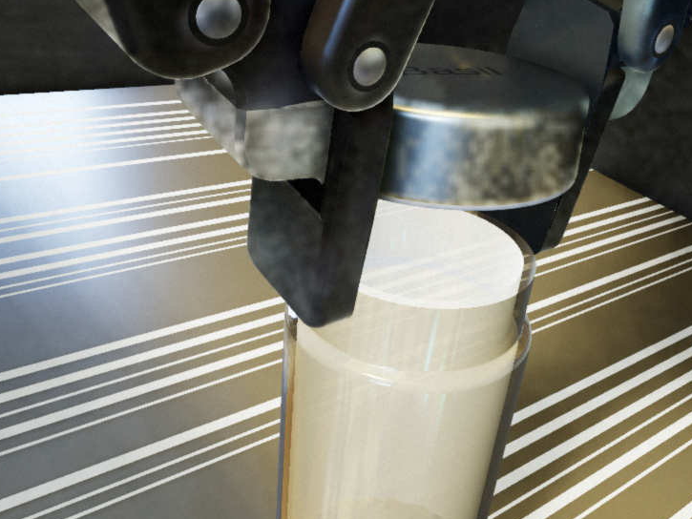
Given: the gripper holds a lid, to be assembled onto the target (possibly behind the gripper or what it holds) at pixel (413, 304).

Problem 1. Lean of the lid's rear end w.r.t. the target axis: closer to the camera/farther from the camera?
farther
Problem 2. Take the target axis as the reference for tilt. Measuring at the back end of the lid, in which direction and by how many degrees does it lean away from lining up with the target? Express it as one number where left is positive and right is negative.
+4°
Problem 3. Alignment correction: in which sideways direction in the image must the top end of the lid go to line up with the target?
Right
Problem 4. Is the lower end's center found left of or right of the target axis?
right
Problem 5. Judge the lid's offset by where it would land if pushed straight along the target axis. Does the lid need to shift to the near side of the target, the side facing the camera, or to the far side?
near
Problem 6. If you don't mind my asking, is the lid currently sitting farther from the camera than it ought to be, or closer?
farther
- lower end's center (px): (440, 158)
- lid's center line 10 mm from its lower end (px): (445, 96)
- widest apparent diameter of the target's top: 243 px
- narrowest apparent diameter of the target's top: 128 px
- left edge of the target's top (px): (291, 286)
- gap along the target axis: 27.0 mm
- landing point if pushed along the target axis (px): (419, 299)
